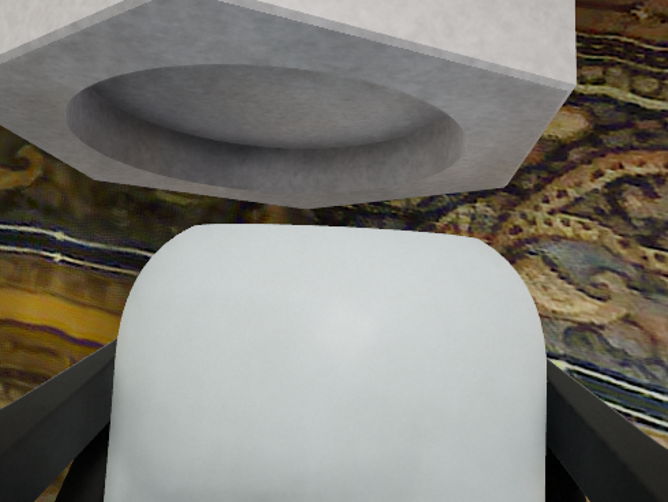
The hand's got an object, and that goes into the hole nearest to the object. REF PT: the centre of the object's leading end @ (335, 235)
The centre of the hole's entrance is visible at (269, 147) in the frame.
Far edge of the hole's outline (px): (275, 192)
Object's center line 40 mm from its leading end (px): (324, 478)
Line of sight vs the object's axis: 87.2°

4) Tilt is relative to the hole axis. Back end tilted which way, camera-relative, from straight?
Away from the camera.

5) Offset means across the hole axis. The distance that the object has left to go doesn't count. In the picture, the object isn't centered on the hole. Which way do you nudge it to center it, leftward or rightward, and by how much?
Leftward, 11.8 mm

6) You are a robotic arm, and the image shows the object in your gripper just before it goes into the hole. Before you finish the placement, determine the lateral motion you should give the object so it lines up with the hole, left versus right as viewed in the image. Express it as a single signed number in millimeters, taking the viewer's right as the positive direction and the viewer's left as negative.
-11.8 mm

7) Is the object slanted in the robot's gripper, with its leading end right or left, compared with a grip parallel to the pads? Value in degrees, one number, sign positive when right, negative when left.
0.1
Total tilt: 7.2°
